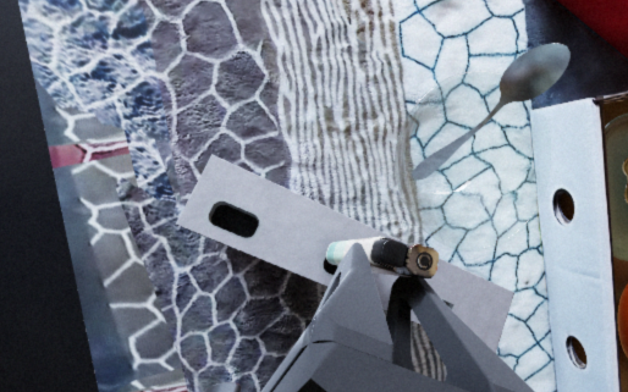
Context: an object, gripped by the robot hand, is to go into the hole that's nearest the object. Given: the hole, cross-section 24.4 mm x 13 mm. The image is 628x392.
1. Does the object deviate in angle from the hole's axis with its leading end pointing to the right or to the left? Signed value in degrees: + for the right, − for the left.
-4

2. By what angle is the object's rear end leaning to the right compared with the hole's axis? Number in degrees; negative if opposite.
4

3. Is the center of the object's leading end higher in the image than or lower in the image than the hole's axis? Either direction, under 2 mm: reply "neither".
Higher

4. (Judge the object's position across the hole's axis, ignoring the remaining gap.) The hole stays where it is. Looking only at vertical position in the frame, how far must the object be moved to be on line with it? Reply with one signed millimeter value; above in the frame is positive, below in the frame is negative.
-5.6 mm

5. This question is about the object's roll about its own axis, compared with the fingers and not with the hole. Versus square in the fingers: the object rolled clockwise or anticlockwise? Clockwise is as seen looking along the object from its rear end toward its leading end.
Anticlockwise

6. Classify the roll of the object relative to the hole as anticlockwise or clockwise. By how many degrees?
Anticlockwise, 7 deg
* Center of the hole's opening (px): [345, 267]
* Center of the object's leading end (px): [347, 256]
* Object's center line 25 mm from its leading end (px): [361, 256]
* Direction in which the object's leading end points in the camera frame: [-0.35, 0.11, 0.93]

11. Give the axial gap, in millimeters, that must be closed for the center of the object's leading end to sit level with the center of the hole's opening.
Can't tell exactly from nearly end-on: roughly 0 to 19 mm. A side view would settle it.
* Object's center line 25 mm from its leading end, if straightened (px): [358, 256]
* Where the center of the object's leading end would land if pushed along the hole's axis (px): [346, 256]
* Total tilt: 4 deg
